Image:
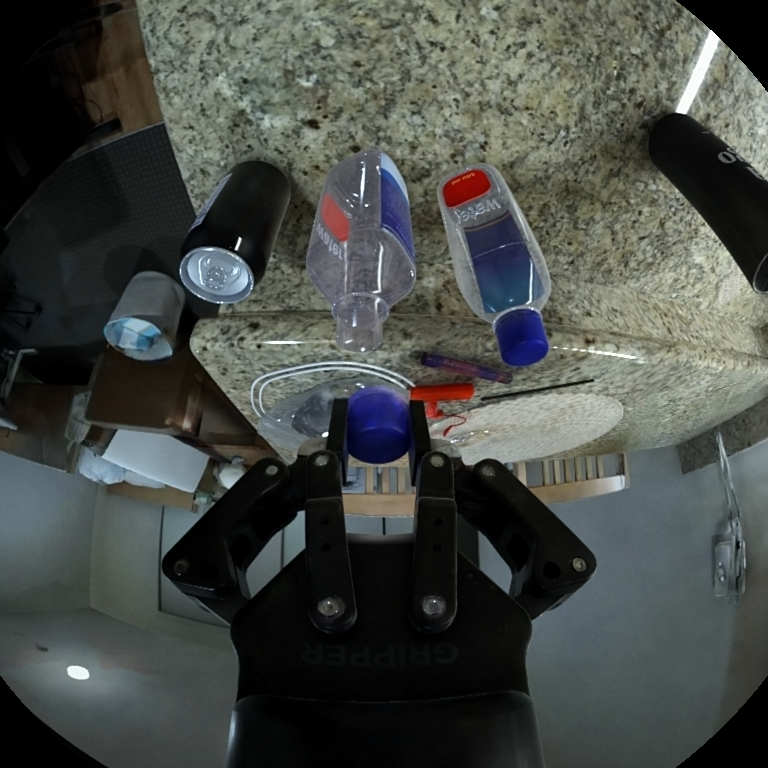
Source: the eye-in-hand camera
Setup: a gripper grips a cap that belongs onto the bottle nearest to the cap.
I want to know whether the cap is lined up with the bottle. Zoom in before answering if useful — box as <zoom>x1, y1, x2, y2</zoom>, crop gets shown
<zoom>250, 290, 440, 480</zoom>
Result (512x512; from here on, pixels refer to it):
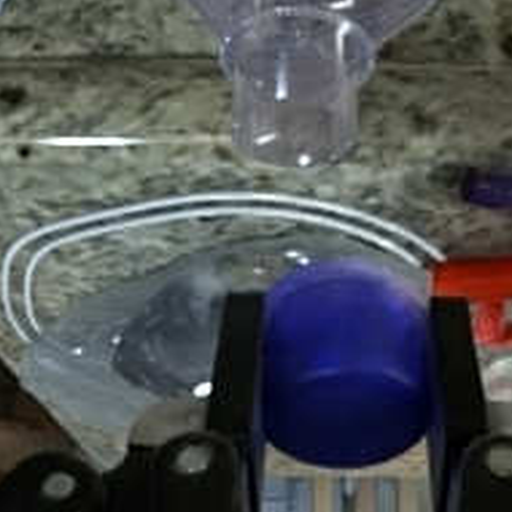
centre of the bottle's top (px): [293, 134]
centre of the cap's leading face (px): [343, 320]
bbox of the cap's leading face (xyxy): [257, 258, 428, 375]
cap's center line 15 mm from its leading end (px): [343, 385]
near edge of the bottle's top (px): [292, 95]
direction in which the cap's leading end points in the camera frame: [-0.02, -0.67, 0.74]
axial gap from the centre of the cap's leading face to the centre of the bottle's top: 39 mm
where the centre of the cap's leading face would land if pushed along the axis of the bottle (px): [342, 138]
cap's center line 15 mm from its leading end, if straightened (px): [343, 400]
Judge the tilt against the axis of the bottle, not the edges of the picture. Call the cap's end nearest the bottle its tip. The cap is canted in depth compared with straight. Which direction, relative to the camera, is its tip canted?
Away from the camera
